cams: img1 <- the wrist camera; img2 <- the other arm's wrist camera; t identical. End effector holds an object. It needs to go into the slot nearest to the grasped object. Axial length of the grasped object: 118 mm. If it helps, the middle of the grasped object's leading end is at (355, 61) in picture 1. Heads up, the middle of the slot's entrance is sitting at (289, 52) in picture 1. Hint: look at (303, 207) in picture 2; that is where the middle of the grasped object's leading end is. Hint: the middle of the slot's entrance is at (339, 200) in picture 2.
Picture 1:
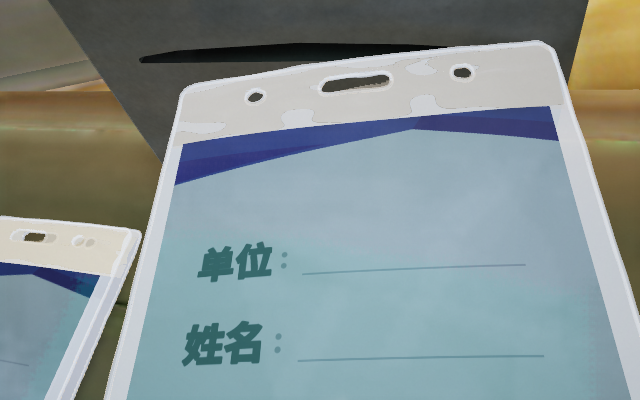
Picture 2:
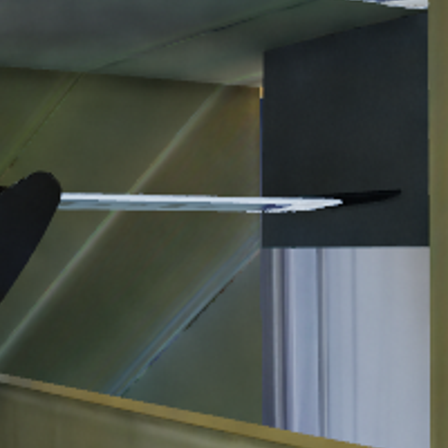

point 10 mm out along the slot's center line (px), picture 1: (278, 85)
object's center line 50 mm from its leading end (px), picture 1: (357, 293)
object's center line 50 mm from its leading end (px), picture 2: (176, 204)
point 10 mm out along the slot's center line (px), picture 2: (317, 199)
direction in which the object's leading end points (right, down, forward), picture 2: [0.89, -0.01, 0.46]
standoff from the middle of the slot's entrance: 0.0057 m
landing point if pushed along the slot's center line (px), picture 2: (316, 207)
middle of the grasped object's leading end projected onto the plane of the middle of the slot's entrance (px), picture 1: (359, 42)

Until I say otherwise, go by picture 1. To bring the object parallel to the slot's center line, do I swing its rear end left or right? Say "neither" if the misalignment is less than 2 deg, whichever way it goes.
left

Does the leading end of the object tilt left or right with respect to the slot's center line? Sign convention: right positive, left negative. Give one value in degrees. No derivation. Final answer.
-9

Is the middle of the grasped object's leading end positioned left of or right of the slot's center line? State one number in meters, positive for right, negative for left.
0.0138

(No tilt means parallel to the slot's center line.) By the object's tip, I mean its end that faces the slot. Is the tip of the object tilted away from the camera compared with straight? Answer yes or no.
yes

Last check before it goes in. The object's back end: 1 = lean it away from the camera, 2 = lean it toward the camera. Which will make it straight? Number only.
1

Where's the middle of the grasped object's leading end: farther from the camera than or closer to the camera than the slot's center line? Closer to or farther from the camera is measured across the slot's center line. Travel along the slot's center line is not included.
closer

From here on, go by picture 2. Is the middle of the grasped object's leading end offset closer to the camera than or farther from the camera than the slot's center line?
farther

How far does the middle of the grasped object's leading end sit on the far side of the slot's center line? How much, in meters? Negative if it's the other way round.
0.0158

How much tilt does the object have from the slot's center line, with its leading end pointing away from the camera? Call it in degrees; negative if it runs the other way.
-9

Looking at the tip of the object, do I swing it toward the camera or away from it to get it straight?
Away
